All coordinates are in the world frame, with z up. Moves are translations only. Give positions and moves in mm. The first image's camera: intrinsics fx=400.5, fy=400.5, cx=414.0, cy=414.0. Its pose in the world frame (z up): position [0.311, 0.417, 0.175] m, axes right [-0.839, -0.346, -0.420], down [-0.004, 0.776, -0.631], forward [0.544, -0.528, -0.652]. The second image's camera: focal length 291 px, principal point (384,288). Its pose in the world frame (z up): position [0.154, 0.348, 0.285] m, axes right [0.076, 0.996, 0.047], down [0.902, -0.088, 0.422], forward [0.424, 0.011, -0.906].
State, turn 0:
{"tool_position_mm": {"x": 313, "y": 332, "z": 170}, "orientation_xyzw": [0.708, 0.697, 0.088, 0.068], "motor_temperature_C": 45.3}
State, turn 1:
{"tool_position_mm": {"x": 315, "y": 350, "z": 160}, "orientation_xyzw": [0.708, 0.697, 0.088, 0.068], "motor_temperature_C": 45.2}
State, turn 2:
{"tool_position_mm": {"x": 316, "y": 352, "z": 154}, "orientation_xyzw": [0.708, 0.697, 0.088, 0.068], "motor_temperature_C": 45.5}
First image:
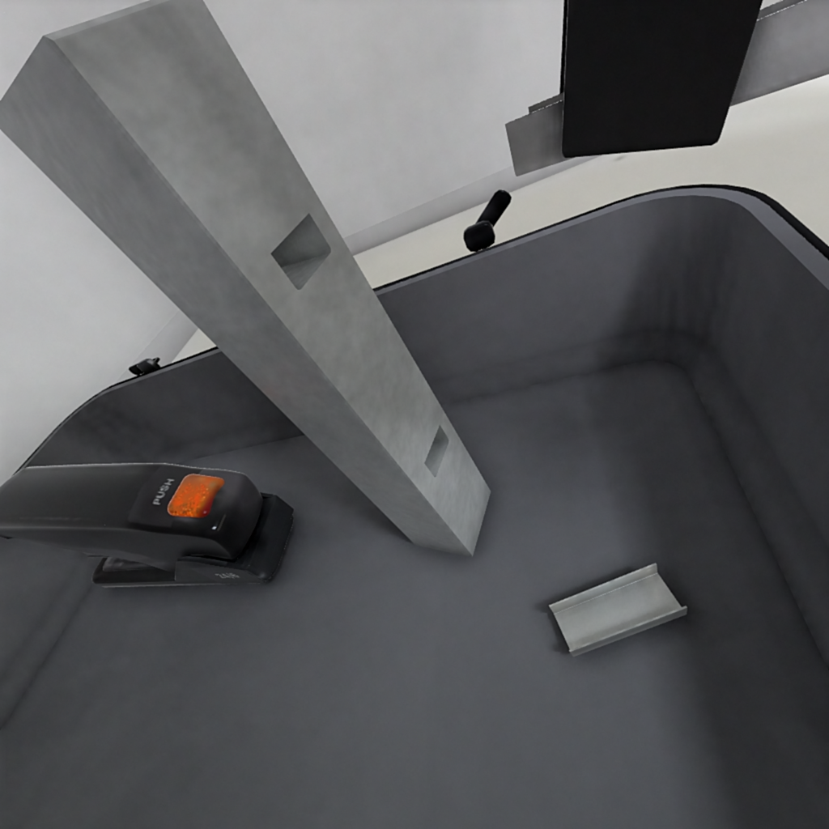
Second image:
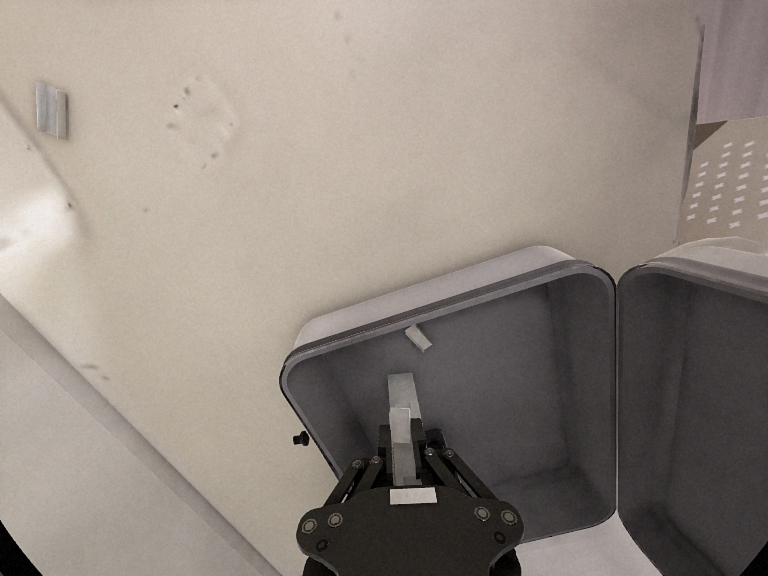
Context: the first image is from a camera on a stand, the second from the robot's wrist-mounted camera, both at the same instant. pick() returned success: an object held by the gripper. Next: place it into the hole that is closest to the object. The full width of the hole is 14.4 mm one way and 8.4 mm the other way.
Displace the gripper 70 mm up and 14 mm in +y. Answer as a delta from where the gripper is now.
{"x": 0, "y": 14, "z": 70}

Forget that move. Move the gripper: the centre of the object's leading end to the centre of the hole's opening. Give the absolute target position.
{"x": 359, "y": 359, "z": 151}

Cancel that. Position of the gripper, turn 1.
{"x": 315, "y": 350, "z": 160}
